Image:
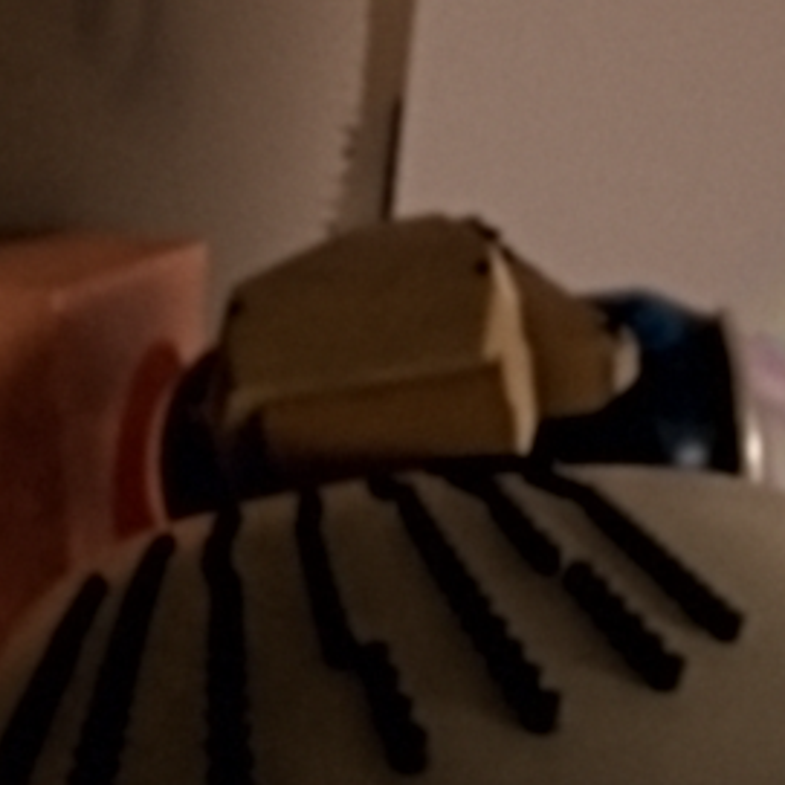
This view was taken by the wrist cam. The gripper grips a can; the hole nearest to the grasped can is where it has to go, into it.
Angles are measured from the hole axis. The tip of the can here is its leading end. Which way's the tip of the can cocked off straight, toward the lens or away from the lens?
Away
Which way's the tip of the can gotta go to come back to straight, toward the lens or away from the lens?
Toward
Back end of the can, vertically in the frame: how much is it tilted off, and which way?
5°, up
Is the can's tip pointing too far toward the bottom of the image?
Yes
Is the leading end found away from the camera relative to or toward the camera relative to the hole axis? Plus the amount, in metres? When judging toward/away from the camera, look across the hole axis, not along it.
Hard to tell from this view: probably between 0.0140 m toward and 0.0020 m toward. I'd look again from closer, or from another side.
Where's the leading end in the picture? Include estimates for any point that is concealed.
[216, 469]
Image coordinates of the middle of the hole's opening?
[158, 472]
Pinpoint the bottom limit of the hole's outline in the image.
[152, 605]
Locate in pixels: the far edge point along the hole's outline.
[190, 475]
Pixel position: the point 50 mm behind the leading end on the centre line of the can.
[404, 465]
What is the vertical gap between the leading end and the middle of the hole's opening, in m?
0.0164 m
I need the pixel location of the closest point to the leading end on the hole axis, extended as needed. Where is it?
[220, 478]
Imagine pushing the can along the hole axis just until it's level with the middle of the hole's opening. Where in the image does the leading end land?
[153, 462]
